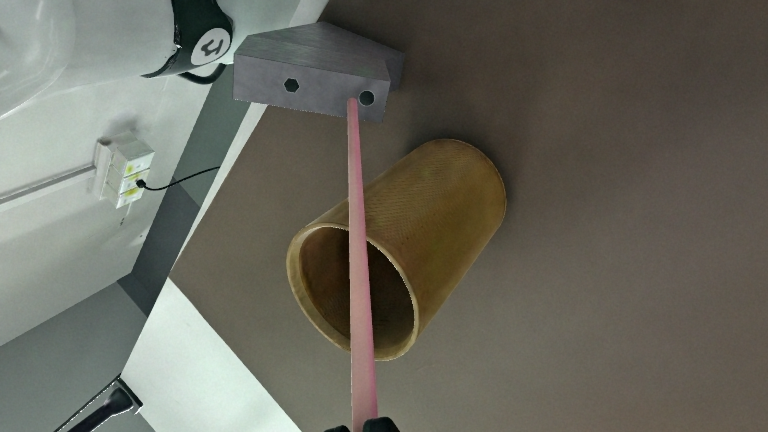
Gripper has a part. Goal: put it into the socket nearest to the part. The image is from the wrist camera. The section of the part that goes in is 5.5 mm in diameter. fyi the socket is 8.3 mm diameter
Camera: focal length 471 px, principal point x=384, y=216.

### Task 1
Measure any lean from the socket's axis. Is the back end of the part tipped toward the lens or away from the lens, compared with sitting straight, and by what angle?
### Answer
Away from the lens, 10°
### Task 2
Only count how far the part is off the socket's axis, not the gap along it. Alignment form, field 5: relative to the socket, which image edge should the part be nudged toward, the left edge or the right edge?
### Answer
Right edge
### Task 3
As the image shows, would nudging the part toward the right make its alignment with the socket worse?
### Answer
No
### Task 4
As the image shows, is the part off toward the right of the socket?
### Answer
No
